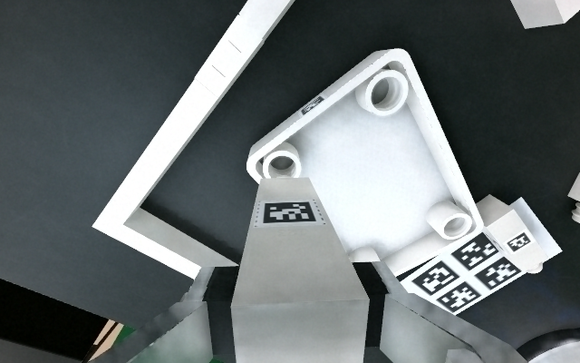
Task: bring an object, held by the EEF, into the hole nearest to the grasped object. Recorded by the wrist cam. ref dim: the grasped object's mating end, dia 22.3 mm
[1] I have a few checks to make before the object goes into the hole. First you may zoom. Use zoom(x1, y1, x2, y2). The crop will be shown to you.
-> zoom(200, 120, 380, 300)
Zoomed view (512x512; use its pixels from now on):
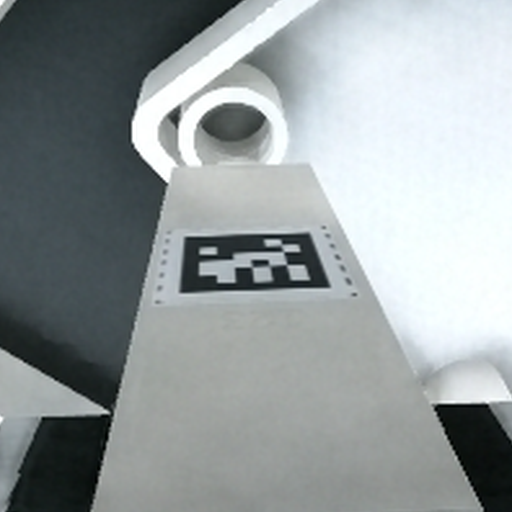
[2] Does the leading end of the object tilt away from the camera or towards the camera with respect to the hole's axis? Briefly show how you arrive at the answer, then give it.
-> If it were straight, the object would be seen about 28° from end-on
It's seen about 18° from end-on
Its tail end leans 28 - 18 = 10° towards the camera, so its leading end points away from the camera
=> Away
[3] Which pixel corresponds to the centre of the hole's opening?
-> (234, 140)
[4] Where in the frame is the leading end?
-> (238, 193)
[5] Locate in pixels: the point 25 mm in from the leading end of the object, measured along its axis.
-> (242, 227)
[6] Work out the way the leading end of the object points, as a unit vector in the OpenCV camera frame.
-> [-0.06, -0.28, 0.96]
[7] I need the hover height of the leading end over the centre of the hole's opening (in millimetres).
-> 30.4
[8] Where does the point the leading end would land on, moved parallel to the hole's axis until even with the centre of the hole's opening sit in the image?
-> (235, 146)
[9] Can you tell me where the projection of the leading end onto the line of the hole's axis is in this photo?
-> (237, 187)
